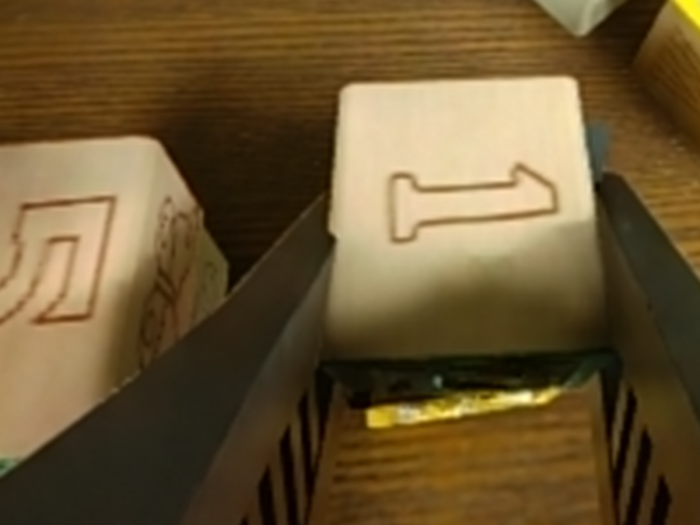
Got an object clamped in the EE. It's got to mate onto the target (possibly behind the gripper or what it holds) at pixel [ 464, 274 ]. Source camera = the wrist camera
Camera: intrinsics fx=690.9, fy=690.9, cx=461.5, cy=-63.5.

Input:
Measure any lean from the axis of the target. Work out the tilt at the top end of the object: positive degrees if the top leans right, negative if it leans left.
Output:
-6°

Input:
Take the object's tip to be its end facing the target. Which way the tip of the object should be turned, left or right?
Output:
It should be turned to the left.

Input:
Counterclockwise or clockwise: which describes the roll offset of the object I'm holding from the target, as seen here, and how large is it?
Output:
Clockwise, 6°.

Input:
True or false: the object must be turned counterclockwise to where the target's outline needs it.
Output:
True

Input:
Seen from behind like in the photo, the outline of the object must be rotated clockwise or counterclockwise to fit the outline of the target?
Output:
counterclockwise

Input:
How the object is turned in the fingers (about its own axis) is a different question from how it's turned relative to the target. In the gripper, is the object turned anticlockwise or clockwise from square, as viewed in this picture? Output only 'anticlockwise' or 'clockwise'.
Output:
anticlockwise

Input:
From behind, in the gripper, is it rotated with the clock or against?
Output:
against
